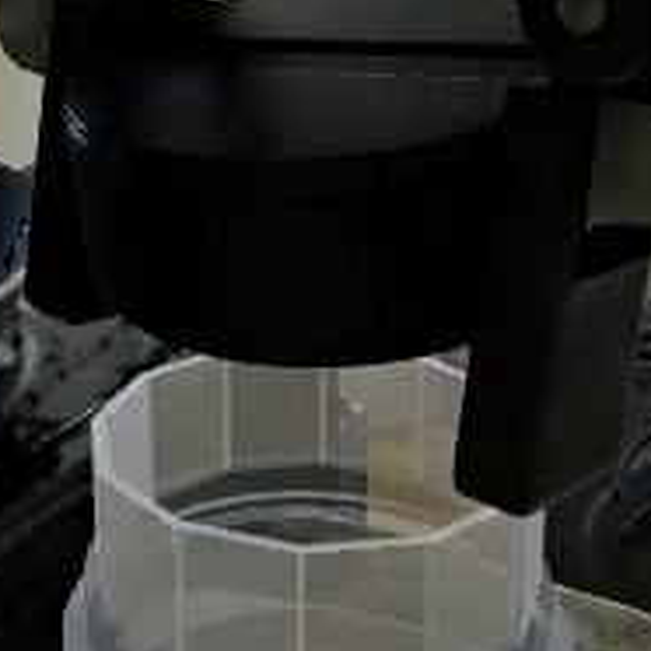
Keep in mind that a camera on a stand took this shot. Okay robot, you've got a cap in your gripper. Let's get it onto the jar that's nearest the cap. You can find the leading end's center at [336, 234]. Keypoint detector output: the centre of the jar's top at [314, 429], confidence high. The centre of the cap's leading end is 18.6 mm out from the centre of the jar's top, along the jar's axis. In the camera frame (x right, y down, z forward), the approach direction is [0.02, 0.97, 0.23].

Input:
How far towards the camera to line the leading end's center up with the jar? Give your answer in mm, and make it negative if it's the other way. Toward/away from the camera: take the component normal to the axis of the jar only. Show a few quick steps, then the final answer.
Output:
Leading end at [336, 234], jar at [314, 429]
Gap along the axis ≈ 18.6 mm
Pushed straight on, it lands at [335, 395]
Its miss has a component of 34.9 px further from the camera
Scale that way ≈ 4.17 px/mm
Offset = 34.9 / 4.17 = 8.4 mm
=> 8.4

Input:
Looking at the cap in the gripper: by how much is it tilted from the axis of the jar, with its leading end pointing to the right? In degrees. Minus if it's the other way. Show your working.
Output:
Leading end at [336, 234]
20 mm back along its center line: [321, 59]
If it were straight, that would be at [337, 50]
The difference has a component of 16.2 px to the left
At about 9.83 px/mm, that's 16.2 / 9.83 = 1.6 mm
Its top leans asin(1.6 / 20) = 5° that way, so its leading end points to the right
=> 5

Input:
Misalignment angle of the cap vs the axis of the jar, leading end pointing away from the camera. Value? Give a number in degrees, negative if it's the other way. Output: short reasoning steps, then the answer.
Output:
If it were straight, the cap would be seen about 71° from end-on
It's seen about 63° from end-on
Its top leans 71 - 63 = 8° nearer to the camera, so its leading end points further from the camera
=> 8

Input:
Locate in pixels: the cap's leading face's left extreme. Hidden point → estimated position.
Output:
[93, 248]

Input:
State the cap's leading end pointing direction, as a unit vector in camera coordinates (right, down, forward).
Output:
[0.12, 0.92, 0.36]

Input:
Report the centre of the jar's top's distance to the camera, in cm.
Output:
14.6 cm

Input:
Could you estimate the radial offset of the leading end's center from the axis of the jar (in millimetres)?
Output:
8.7 mm
